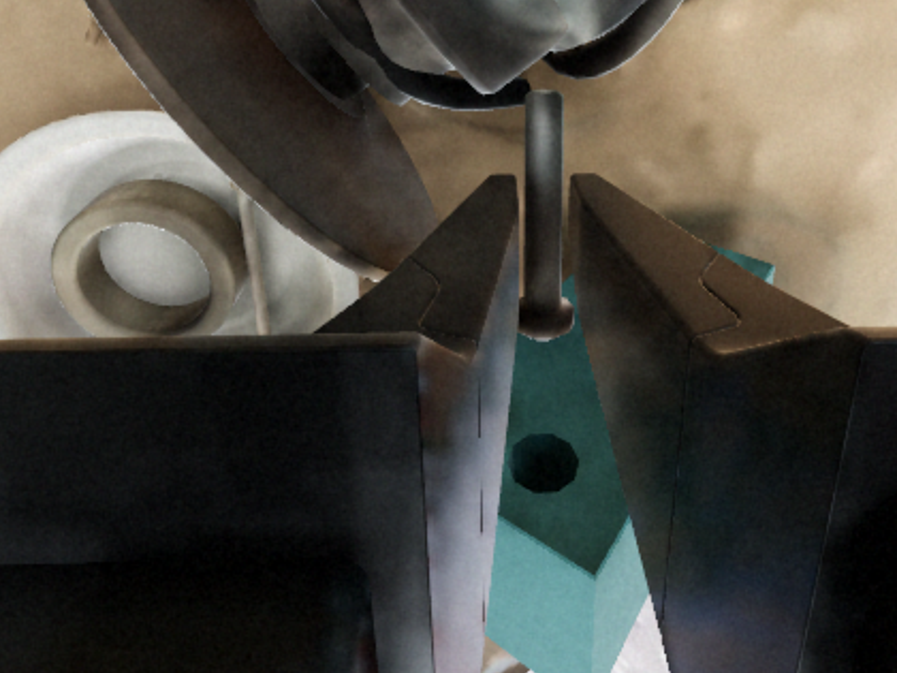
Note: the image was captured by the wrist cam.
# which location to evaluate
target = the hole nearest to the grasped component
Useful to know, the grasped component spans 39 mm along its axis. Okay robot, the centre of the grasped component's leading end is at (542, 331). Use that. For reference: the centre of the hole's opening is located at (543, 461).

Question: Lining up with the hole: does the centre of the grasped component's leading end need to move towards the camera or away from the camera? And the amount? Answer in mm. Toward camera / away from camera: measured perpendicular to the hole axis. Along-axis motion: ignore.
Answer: Away, 3.8 mm

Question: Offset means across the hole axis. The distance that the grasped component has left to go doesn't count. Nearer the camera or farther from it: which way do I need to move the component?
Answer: Farther from it.

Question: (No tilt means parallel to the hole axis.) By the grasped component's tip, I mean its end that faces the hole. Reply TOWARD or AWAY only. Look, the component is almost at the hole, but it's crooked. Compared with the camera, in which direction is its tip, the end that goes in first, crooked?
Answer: TOWARD

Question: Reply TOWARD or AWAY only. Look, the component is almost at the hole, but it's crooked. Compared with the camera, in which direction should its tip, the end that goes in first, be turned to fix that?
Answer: AWAY
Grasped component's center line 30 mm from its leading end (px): (544, 148)
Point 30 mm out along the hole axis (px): (543, 326)
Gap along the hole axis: 32.1 mm
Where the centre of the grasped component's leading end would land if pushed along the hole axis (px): (541, 480)
